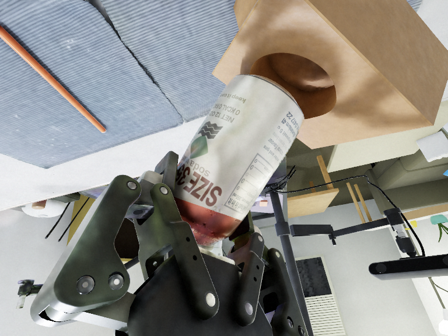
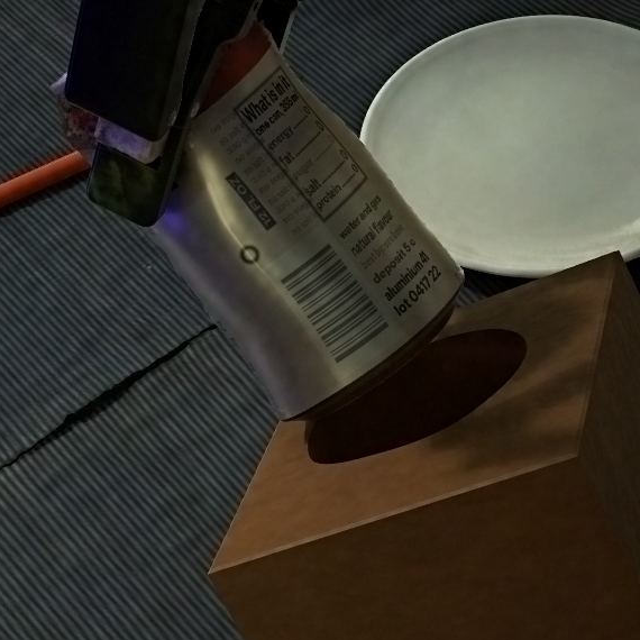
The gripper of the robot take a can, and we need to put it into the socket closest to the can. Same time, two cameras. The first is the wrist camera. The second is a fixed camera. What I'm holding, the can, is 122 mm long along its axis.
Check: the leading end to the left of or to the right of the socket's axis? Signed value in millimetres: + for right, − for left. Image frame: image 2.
-3.9

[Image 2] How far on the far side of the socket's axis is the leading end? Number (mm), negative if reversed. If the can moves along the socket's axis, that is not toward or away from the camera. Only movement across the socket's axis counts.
10.3

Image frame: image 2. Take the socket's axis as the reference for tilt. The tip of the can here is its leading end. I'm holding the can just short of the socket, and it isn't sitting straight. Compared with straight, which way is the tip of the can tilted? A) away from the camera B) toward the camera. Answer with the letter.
B

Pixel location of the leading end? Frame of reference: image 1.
(271, 98)

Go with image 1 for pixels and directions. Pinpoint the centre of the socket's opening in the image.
(290, 91)

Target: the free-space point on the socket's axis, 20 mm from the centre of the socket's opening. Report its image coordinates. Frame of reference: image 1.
(279, 112)

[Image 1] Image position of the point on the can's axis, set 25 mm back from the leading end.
(254, 124)

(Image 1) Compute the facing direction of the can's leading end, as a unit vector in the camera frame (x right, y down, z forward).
[0.56, -0.83, 0.03]

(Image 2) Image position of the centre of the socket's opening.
(412, 395)

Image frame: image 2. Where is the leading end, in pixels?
(380, 362)

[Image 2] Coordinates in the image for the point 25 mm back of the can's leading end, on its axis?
(328, 296)

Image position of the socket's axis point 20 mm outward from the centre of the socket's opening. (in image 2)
(382, 336)

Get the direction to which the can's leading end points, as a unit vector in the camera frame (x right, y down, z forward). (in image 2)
[0.63, 0.76, 0.15]

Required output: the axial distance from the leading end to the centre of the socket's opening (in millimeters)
9.7

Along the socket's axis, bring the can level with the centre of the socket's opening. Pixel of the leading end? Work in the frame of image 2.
(394, 390)

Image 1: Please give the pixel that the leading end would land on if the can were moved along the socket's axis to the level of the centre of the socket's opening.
(276, 88)

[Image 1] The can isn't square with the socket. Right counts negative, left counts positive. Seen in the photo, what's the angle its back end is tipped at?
6°
